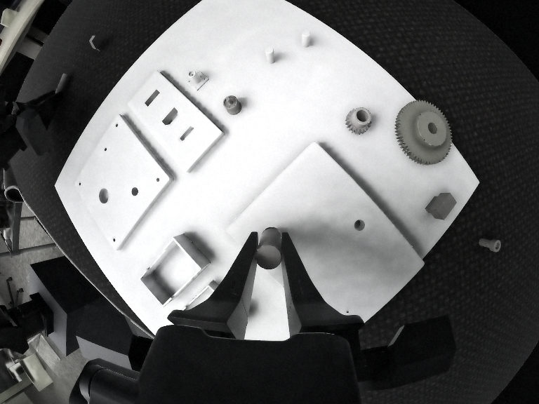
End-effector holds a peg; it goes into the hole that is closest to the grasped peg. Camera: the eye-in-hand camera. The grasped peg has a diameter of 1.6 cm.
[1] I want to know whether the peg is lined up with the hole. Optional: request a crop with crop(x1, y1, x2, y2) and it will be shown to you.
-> crop(230, 180, 330, 280)
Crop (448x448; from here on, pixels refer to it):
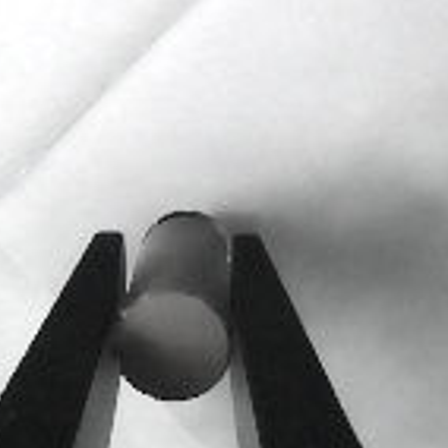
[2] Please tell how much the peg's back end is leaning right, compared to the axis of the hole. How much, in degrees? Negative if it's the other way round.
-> 4
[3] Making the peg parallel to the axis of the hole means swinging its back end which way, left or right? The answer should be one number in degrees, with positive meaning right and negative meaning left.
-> -4
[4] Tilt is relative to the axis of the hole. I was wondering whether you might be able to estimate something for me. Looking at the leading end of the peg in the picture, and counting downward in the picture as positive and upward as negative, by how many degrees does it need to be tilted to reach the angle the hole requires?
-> +4°
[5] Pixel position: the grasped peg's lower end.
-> (184, 260)
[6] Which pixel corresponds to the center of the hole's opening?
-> (187, 255)
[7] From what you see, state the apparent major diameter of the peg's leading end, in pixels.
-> 90
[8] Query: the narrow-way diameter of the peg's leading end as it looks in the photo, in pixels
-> 86
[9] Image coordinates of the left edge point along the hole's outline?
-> (141, 255)
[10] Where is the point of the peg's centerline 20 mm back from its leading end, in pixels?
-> (180, 289)
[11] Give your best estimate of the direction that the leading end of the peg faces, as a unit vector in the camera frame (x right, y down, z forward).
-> [0.04, -0.08, 1.00]
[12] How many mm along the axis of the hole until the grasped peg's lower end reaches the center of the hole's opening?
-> Hard to tell from nearly end-on: probably 0 to 18 mm. A look from the side would settle it.
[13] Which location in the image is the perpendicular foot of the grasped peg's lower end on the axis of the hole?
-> (185, 259)
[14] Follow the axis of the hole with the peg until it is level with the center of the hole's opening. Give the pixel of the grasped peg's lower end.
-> (186, 256)
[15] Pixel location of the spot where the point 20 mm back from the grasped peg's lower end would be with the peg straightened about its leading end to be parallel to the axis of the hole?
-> (171, 281)
